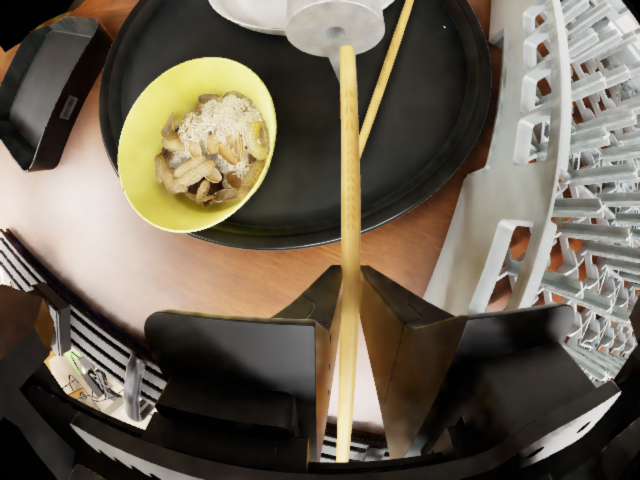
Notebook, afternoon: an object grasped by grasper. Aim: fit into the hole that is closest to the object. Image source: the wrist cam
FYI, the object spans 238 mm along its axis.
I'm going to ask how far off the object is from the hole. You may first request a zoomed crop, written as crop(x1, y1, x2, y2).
crop(300, 10, 410, 120)
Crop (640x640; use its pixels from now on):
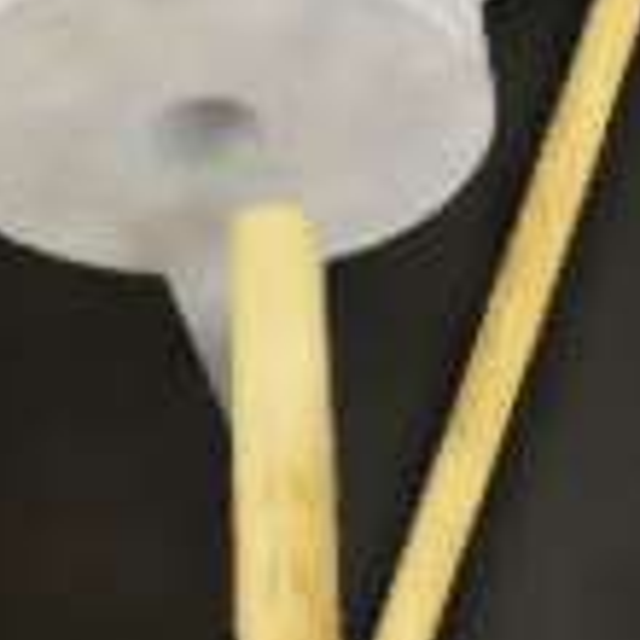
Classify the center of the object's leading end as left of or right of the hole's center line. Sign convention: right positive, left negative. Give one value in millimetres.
+5.1
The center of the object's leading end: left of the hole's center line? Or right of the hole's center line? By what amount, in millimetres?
5.1 mm right
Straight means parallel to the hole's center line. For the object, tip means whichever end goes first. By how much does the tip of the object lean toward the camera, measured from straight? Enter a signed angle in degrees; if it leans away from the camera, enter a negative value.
-6°
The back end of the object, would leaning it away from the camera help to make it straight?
Yes
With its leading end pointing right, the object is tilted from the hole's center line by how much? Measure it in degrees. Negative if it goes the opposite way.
+1
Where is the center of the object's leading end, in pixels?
(272, 223)
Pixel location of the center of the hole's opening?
(205, 133)
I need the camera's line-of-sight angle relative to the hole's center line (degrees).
51
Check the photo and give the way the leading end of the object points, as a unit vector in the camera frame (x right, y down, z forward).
[0.01, -1.00, 0.01]
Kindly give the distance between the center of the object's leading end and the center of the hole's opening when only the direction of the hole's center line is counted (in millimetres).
10.4
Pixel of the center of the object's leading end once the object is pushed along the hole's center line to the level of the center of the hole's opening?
(265, 131)
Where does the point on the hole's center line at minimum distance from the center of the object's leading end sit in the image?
(210, 224)
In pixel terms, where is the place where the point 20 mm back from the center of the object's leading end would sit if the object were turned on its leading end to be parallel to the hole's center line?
(284, 422)
